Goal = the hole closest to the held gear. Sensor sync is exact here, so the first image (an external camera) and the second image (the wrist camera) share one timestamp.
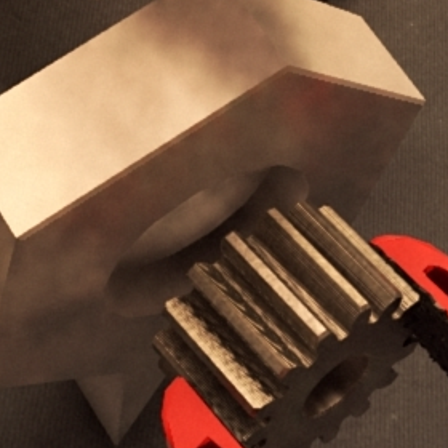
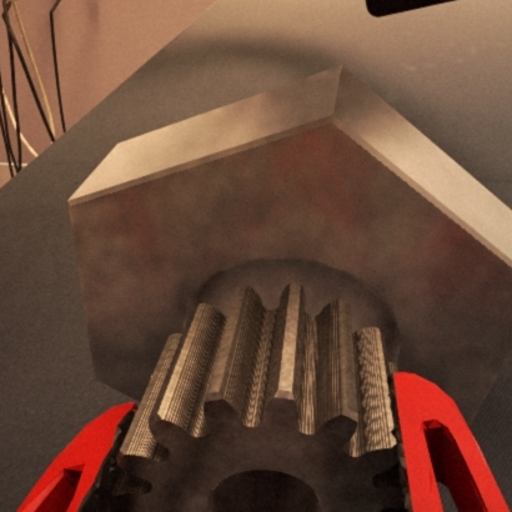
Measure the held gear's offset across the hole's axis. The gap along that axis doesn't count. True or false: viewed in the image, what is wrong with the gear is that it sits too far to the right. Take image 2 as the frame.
False
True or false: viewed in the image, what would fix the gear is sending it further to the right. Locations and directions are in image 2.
True
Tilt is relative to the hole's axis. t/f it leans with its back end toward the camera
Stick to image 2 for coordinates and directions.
true
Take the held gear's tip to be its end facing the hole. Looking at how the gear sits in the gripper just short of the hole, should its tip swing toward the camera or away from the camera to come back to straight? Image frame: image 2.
Its tip should swing 10° toward the camera.
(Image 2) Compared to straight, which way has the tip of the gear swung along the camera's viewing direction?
Away from the camera
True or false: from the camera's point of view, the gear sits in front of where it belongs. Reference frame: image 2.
True
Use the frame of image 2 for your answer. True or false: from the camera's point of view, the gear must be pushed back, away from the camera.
True
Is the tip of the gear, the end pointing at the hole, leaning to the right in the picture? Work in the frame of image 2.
No
